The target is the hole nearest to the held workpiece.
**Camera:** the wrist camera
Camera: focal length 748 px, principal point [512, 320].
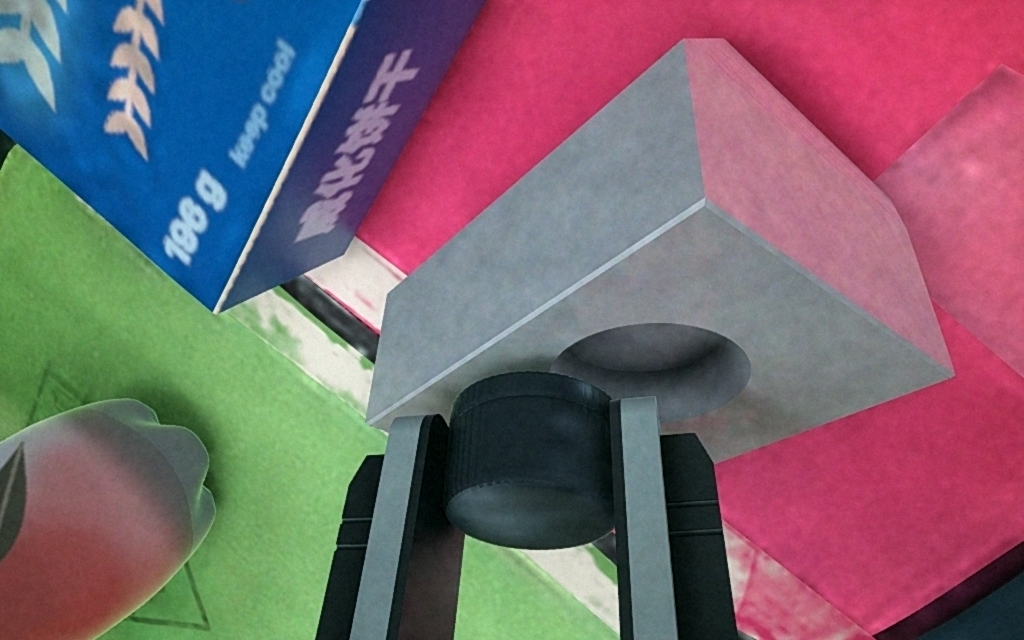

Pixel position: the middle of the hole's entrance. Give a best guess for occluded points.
[648, 379]
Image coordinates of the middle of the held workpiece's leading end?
[536, 415]
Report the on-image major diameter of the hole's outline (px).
201
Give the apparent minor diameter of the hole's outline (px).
101
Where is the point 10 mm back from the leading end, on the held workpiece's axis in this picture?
[534, 470]
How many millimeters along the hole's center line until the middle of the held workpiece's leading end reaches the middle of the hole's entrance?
4 mm
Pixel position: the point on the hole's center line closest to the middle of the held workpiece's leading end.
[650, 403]
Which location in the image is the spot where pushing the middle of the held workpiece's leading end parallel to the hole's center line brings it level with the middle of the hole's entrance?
[537, 392]
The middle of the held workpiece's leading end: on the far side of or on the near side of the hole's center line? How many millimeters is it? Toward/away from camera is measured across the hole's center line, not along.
4 mm to the far side
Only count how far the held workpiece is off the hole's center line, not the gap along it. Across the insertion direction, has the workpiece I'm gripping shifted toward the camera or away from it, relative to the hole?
It has shifted away from the camera.
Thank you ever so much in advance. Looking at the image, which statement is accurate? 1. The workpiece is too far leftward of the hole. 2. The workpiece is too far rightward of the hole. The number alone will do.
1
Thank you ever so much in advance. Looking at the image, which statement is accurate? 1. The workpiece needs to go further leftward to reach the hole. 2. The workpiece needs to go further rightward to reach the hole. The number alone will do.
2
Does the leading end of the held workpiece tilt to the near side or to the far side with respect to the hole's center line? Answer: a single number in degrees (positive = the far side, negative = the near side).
3
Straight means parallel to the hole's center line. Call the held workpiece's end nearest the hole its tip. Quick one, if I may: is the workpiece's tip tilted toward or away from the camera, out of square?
Away
